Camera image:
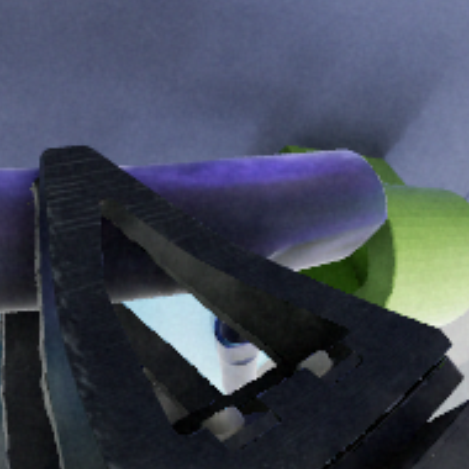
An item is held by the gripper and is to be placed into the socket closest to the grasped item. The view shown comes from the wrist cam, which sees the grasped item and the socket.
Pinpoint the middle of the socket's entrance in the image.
(327, 263)
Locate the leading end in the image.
(345, 204)
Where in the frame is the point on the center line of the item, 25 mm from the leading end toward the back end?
(285, 214)
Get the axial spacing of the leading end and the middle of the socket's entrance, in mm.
4
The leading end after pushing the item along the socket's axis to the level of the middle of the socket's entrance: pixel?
(355, 204)
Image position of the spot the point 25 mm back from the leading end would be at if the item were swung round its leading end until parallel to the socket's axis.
(285, 199)
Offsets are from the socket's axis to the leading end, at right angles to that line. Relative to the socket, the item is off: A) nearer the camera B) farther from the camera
A
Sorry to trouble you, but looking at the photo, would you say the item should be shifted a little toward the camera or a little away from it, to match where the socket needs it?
away
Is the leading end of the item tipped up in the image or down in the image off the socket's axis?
up
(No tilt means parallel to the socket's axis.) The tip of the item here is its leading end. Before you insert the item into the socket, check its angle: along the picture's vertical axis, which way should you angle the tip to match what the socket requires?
Down
